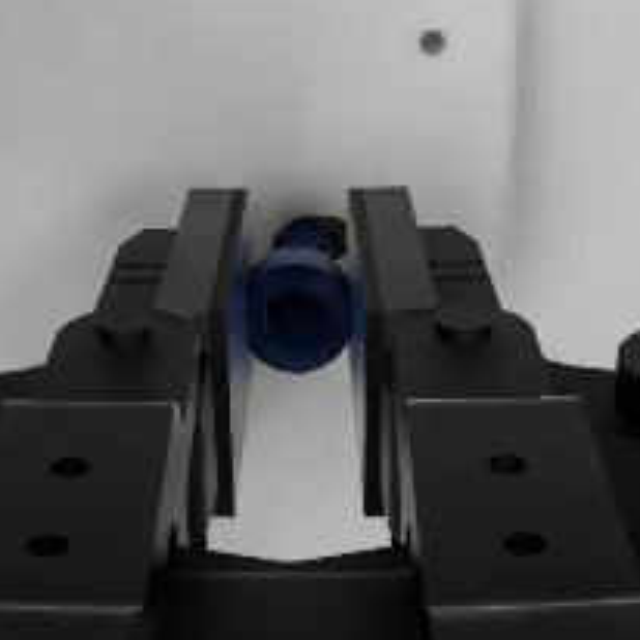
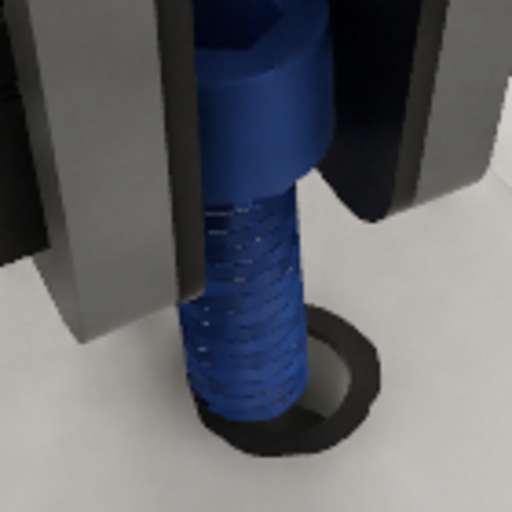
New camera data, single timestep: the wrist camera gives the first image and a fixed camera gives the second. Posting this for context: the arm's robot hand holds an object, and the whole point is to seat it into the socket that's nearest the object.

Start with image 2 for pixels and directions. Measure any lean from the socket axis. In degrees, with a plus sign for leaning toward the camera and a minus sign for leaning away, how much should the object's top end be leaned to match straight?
+5.9°
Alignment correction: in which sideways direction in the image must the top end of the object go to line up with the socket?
Right
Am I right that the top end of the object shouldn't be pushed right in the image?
No
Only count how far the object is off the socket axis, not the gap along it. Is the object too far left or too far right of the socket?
left
